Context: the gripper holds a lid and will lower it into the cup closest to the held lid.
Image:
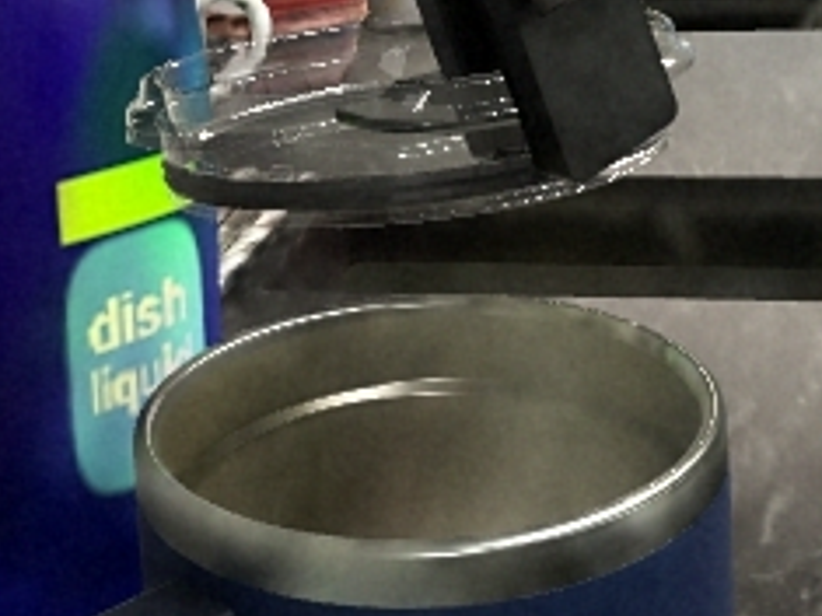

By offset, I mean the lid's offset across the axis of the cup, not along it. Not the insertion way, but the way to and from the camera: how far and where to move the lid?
17.4 mm closer to the camera

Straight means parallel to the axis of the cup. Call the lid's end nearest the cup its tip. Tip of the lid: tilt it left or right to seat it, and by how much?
Left by 3°

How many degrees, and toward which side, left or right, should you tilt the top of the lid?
3 degrees, right

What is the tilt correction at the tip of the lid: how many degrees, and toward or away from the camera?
4° away from the camera

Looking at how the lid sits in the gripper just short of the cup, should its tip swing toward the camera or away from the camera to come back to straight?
Its tip should swing 4° away from the camera.

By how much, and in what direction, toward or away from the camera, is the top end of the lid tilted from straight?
4° away from the camera
